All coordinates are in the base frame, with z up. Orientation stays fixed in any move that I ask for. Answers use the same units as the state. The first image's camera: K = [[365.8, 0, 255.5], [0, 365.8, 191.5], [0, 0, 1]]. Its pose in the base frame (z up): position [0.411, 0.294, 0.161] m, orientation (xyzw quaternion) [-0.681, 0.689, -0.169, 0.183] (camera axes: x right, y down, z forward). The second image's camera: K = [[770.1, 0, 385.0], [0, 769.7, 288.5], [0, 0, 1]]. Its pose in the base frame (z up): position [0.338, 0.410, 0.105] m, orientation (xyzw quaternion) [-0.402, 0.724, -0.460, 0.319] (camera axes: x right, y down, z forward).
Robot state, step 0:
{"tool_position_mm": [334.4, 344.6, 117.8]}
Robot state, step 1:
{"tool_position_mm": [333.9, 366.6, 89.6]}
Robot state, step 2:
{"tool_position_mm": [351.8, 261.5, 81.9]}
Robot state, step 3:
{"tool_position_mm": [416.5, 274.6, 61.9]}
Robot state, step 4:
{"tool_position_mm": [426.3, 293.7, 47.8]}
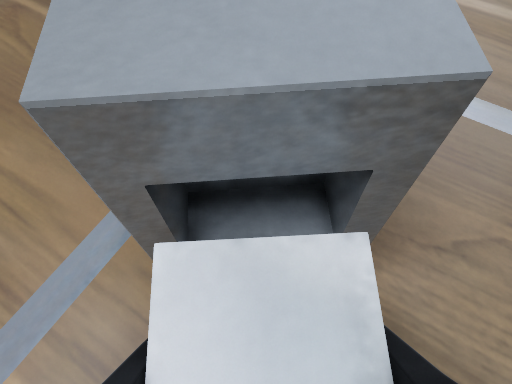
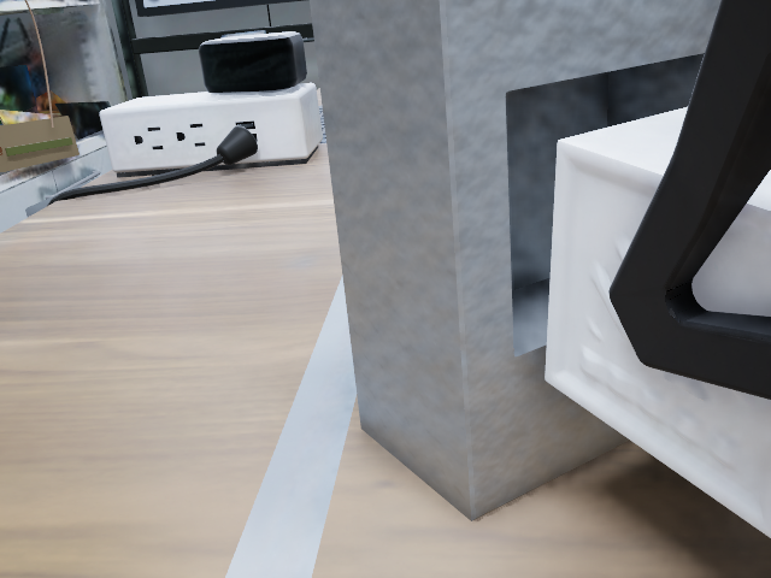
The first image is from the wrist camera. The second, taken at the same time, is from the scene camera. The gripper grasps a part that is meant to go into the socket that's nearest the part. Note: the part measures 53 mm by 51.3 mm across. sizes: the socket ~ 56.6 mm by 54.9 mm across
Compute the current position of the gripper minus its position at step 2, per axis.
[74.5, 32.2, -34.1]

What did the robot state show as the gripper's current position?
[426.3, 293.7, 47.8]

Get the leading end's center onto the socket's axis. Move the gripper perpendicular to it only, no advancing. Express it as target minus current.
[0.0, -0.2, 5.0]

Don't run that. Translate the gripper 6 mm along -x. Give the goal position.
[420.3, 293.7, 47.8]
